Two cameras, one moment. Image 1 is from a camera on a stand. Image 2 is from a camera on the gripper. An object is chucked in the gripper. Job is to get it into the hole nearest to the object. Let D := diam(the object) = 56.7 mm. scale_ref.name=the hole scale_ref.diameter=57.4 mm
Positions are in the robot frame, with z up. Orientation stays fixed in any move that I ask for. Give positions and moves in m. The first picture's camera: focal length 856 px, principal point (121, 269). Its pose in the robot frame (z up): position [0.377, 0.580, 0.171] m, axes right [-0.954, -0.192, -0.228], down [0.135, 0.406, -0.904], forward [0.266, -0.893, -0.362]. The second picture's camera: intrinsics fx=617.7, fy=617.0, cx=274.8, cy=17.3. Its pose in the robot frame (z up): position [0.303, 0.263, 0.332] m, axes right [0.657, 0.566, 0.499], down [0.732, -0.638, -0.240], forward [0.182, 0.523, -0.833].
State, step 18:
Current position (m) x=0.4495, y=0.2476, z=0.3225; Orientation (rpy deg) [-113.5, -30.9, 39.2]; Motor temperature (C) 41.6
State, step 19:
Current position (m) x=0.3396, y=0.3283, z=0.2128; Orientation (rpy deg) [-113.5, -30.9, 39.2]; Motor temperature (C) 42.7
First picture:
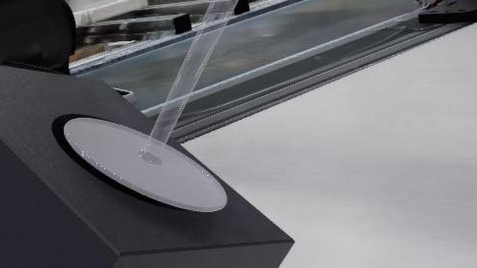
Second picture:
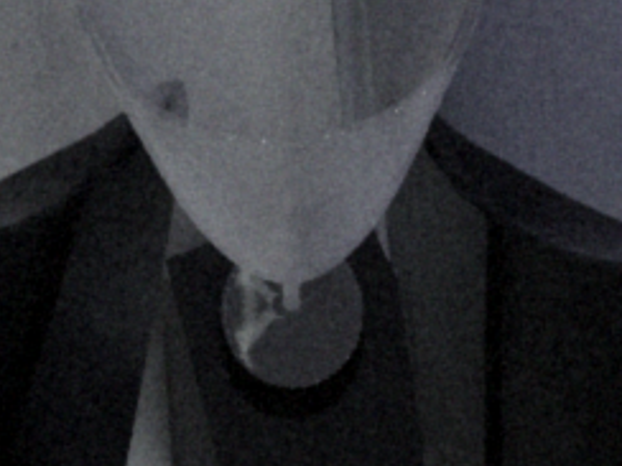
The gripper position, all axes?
x=0.3396, y=0.3283, z=0.2128
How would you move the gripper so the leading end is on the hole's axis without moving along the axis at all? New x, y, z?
x=0.3431, y=0.3205, z=0.2157
